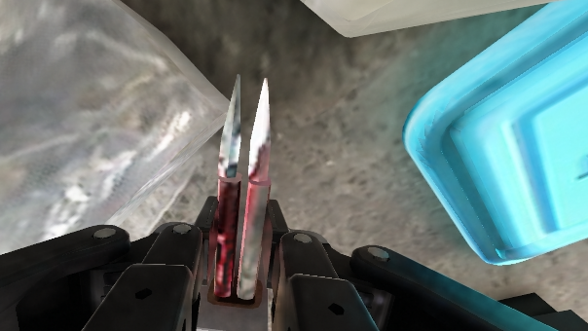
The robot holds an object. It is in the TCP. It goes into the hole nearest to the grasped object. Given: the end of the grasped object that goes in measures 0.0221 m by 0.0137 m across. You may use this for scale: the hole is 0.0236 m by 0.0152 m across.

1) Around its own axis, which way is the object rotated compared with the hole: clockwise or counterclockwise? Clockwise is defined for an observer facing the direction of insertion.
counterclockwise

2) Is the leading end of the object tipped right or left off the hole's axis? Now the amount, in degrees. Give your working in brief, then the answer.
Leading end at (235, 288)
50 mm back along its center line: (243, 205)
If it were straight, that would be at (235, 210)
The difference has a component of 7.4 px right
At about 2.21 px/mm, that's 7.4 / 2.21 = 3.3 mm
Its back end leans asin(3.3 / 50) = 4° that way, so its leading end points left
Answer: left, 4°
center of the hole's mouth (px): (235, 290)
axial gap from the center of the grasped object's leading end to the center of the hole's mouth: 1.9 mm
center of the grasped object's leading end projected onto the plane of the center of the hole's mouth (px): (235, 290)
